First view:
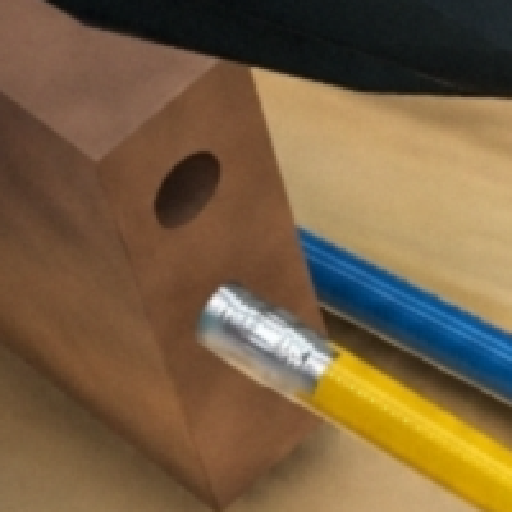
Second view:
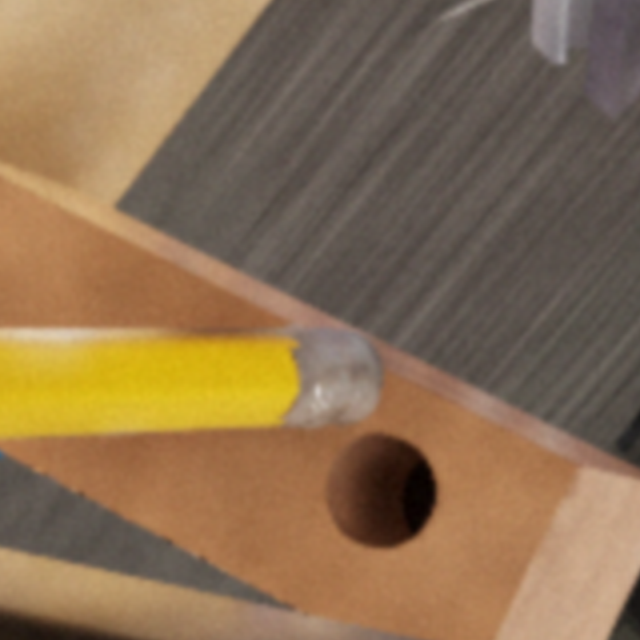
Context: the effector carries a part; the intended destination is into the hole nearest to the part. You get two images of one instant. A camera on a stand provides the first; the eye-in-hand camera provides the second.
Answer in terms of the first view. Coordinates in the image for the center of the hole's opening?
(186, 190)

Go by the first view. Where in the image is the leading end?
(218, 312)

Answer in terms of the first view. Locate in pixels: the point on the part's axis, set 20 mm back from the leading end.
(370, 405)

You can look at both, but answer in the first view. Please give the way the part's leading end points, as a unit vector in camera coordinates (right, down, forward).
[-0.83, -0.50, 0.25]

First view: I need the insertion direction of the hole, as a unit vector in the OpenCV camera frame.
[-0.73, -0.53, 0.43]

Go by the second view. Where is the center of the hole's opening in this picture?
(380, 490)

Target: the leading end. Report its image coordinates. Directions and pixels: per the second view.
(339, 377)

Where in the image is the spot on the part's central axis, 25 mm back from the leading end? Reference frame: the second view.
(191, 380)

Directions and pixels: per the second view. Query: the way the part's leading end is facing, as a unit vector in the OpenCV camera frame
[0.55, 0.05, 0.83]

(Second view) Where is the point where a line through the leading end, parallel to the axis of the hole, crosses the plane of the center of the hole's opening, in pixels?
(376, 386)

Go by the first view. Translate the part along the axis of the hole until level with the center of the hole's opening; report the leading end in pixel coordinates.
(144, 256)

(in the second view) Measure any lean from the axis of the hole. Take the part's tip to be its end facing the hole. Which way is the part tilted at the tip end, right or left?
Right

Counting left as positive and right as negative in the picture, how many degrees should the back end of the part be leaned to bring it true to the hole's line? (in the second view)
-11°

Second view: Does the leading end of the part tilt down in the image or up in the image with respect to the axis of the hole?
Up

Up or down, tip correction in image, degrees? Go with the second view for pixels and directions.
Down 4°

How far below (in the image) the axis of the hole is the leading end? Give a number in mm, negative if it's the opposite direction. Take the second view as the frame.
-8.6

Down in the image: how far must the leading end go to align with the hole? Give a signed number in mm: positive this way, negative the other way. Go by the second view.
8.6
